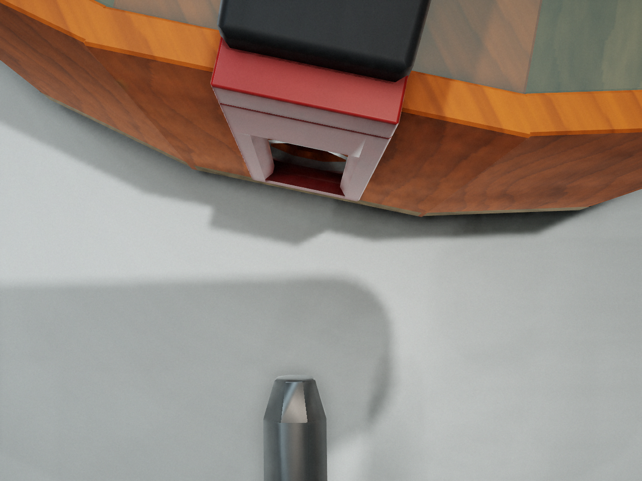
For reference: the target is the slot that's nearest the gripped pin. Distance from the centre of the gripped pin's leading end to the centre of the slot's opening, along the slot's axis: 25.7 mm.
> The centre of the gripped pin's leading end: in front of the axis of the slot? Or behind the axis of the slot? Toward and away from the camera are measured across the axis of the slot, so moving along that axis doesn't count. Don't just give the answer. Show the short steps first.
Leading end at (294, 377), slot at (304, 169)
Gap along the axis ≈ 25.7 mm
Pushed straight in, it lands at (333, 184)
Its miss has a component of 9.5 px away from the viewer
Scale that way ≈ 1.38 px/mm
Offset = 9.5 / 1.38 = 6.9 mm
Answer: Behind
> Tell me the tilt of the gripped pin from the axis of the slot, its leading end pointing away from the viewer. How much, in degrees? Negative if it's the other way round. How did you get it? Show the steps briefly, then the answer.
If it were straight, the gripped pin would be seen about 97° from end-on
It's seen about 98° from end-on
Its tail end leans 98 - 97 = 1° away from the viewer, so its leading end points toward the viewer
Answer: -1
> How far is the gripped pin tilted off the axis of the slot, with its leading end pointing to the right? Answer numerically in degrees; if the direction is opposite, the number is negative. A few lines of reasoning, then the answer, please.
Leading end at (294, 377)
10 mm back along its center line: (295, 455)
If it were straight, that would be at (279, 454)
The difference has a component of 16.4 px to the right
At about 7.78 px/mm, that's 16.4 / 7.78 = 2.1 mm
Its tail end leans asin(2.1 / 10) = 12° that way, so its leading end points to the left
Answer: -12
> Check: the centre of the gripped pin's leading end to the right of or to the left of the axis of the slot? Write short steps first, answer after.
Leading end at (294, 377), slot at (304, 169)
Gap along the axis ≈ 25.7 mm
Pushed straight in, it lands at (333, 184)
Its miss has a component of 31.6 px to the right
Scale that way ≈ 7.83 px/mm
Offset = 31.6 / 7.83 = 4.0 mm
Answer: Right
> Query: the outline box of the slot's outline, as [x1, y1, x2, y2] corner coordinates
[255, 137, 351, 192]
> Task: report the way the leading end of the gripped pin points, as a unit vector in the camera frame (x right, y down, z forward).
[-0.02, -1.00, 0.06]
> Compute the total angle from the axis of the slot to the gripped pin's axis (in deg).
12
